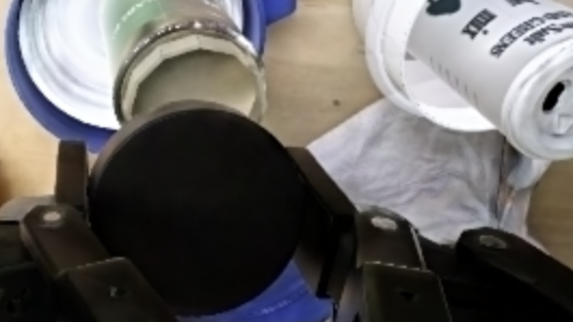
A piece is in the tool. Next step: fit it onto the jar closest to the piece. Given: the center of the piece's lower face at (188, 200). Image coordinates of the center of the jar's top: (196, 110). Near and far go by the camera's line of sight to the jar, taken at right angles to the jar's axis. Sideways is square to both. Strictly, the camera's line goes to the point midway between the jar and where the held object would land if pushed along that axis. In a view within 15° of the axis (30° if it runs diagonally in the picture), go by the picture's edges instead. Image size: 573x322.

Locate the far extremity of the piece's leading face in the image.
(224, 287)

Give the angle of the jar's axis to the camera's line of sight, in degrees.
31

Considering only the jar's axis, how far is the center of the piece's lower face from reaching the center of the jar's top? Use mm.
46.1 mm

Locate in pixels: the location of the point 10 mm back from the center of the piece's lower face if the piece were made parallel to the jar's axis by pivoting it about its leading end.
(196, 226)

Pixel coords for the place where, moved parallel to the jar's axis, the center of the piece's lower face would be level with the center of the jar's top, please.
(159, 110)

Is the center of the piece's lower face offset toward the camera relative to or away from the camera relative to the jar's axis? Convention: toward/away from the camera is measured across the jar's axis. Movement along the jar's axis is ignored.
toward

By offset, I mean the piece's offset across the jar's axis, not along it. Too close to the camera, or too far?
Too close.

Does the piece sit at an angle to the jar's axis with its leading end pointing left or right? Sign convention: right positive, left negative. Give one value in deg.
-6

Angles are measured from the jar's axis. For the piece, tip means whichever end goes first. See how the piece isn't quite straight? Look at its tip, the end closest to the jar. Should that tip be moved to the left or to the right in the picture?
Right

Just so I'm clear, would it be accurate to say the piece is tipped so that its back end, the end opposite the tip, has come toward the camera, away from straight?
Yes
